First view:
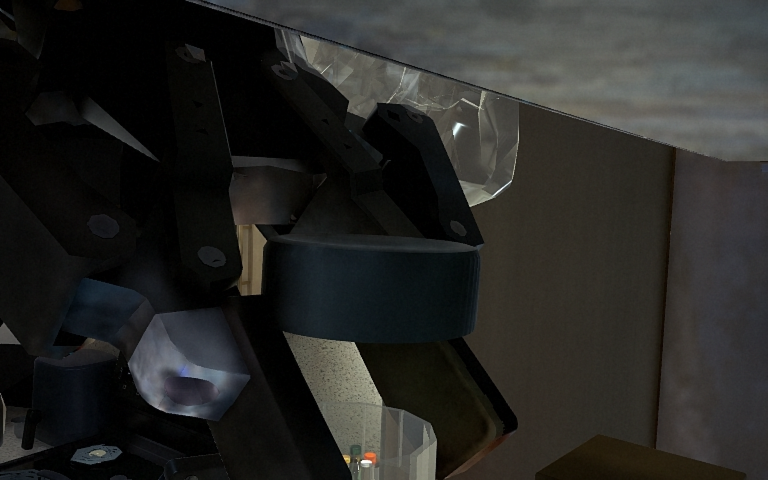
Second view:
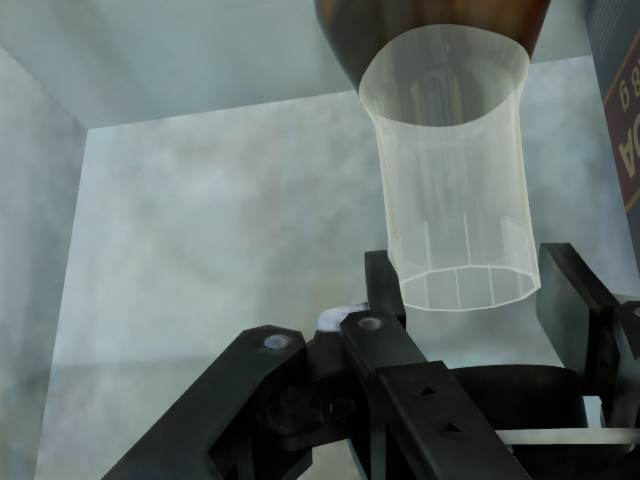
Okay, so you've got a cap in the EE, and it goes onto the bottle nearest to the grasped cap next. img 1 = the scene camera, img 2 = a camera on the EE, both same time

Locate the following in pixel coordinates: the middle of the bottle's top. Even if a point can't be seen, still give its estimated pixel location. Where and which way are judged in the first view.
[344, 429]
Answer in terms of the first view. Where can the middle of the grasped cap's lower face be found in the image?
[368, 320]
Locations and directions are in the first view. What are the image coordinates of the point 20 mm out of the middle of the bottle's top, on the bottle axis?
[348, 327]
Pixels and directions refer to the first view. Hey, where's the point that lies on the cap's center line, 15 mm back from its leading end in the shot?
[371, 242]
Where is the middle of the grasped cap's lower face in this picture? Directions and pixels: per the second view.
[484, 382]
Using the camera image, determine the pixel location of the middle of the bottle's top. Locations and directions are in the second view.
[464, 290]
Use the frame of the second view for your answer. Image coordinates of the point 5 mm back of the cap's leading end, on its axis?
[487, 404]
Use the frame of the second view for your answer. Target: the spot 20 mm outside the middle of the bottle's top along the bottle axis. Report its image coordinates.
[472, 374]
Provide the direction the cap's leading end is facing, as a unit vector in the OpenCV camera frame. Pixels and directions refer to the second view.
[-0.02, -0.93, 0.38]
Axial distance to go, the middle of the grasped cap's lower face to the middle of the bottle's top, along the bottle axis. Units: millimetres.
21 mm
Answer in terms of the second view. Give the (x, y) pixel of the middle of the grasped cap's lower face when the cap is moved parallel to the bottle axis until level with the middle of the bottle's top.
[475, 293]
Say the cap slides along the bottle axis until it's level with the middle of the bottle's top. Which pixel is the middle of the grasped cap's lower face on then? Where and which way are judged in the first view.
[363, 429]
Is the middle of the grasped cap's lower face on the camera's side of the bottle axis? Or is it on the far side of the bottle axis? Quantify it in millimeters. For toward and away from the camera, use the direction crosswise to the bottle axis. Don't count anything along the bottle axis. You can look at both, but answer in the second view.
Far side, 3 mm
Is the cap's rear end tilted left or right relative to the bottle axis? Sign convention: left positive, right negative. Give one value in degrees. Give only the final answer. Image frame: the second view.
-1
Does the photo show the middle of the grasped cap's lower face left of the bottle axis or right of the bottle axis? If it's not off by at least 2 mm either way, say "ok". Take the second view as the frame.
Right
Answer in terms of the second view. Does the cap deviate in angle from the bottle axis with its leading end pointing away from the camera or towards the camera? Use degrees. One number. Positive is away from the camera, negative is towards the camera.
0
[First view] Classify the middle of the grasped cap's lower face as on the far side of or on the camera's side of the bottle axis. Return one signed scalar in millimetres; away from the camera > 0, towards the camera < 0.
0
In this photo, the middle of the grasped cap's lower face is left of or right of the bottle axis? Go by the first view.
Right
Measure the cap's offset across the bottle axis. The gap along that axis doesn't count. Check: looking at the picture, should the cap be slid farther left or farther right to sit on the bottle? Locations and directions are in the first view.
Farther left
